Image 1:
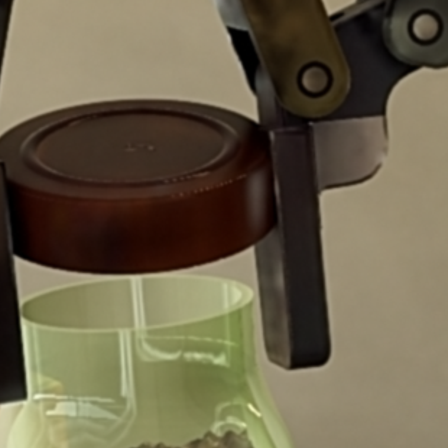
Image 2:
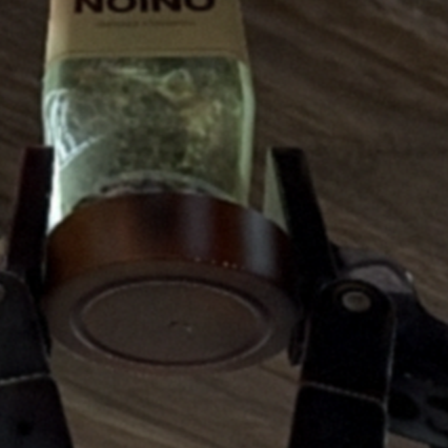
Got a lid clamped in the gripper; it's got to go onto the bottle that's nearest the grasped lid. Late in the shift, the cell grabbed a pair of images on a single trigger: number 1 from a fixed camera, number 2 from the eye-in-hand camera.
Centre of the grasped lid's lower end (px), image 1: (134, 219)
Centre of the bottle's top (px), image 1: (130, 302)
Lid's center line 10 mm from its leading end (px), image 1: (130, 160)
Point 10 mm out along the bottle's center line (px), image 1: (125, 239)
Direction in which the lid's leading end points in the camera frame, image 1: [0.04, 0.93, 0.37]
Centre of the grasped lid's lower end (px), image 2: (167, 260)
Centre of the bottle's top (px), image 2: (150, 241)
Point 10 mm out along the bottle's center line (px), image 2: (151, 283)
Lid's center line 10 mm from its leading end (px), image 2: (169, 312)
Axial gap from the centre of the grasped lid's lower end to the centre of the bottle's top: 11.3 mm
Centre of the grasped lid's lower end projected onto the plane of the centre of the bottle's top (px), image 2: (165, 213)
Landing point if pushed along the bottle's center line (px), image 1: (139, 290)
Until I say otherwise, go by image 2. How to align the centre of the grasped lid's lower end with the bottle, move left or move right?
Left
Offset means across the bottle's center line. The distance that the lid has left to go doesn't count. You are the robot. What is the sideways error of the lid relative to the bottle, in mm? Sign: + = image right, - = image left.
+3.1 mm
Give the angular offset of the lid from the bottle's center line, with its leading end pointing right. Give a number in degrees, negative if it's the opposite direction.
+1
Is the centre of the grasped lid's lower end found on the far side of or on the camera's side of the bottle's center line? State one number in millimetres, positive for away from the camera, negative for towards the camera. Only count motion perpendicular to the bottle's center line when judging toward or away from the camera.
-7.8
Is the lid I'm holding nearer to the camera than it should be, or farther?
It's nearer than it should be.
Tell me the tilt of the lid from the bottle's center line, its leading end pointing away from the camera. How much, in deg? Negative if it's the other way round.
-10
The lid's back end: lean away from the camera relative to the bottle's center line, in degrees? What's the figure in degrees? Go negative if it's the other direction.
+10
